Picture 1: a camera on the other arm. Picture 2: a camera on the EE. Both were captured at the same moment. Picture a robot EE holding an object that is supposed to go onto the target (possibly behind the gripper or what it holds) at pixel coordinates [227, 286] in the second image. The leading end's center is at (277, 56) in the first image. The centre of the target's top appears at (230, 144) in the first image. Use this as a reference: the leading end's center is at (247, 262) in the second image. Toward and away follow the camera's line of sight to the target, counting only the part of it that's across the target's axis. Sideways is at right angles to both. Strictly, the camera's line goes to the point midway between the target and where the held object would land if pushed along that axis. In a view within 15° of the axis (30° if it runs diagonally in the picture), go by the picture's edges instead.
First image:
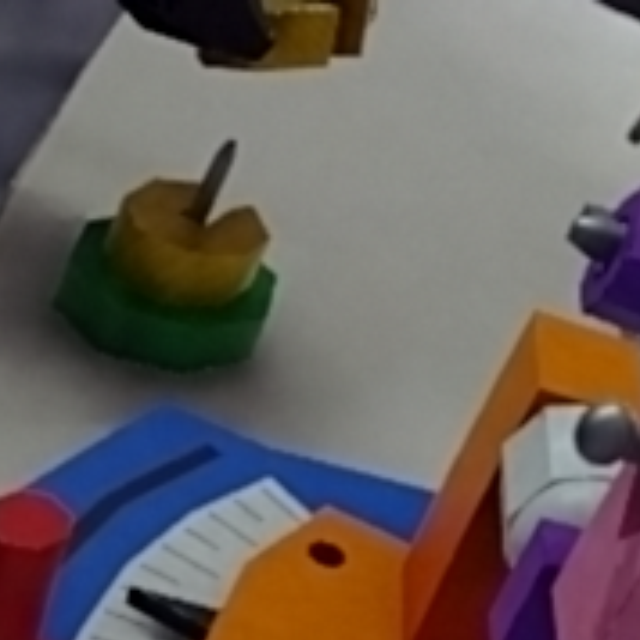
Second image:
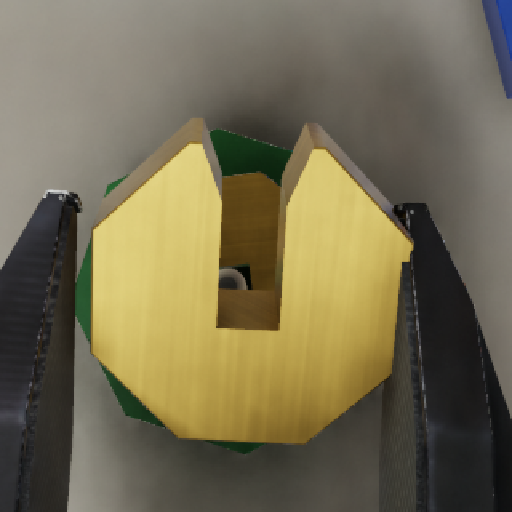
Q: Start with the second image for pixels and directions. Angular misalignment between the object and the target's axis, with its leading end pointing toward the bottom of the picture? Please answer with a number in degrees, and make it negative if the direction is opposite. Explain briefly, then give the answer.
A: Leading end at (247, 262)
10 mm back along its center line: (248, 290)
If it were straight, that would be at (246, 259)
The difference has a component of 31.3 px toward the bottom of the picture
At about 8.68 px/mm, that's 31.3 / 8.68 = 3.6 mm
Its tail end leans asin(3.6 / 10) = 21° that way, so its leading end points toward the top of the picture
So: -21
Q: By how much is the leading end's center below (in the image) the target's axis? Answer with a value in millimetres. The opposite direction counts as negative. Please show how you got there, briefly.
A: Leading end at (247, 262), target at (227, 286)
Gap along the axis ≈ 23.5 mm
Pushed straight on, it lands at (247, 268)
Its miss has a component of 18.2 px toward the top of the picture
Scale that way ≈ 6.93 px/mm
Offset = 18.2 / 6.93 = 2.6 mm
So: -2.6
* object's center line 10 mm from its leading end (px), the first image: (285, 11)
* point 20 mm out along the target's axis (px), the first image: (269, 63)
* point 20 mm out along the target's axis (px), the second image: (224, 284)
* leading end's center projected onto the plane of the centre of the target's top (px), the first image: (231, 152)
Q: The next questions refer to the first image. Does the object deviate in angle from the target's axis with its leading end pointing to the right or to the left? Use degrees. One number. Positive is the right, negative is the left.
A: 19
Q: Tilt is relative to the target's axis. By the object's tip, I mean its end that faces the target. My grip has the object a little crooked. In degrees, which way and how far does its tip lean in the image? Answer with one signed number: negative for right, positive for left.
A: -19°
